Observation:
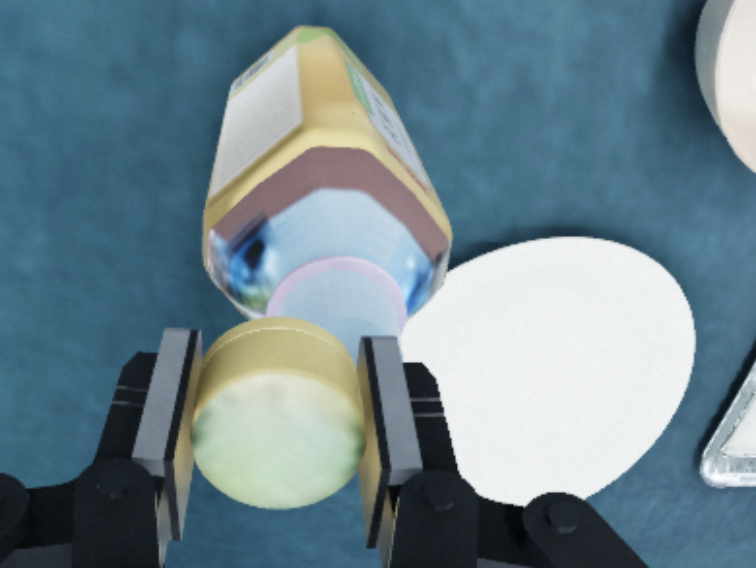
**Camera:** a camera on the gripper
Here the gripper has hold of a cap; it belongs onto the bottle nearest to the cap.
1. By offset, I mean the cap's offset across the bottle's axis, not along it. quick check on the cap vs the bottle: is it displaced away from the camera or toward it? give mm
toward the camera, 6 mm
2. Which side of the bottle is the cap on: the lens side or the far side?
the lens side
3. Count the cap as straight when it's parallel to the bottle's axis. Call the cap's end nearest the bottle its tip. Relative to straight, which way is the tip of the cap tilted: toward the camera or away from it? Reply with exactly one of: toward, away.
away
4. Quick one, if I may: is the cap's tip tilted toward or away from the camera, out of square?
Away
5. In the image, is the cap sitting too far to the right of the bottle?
No
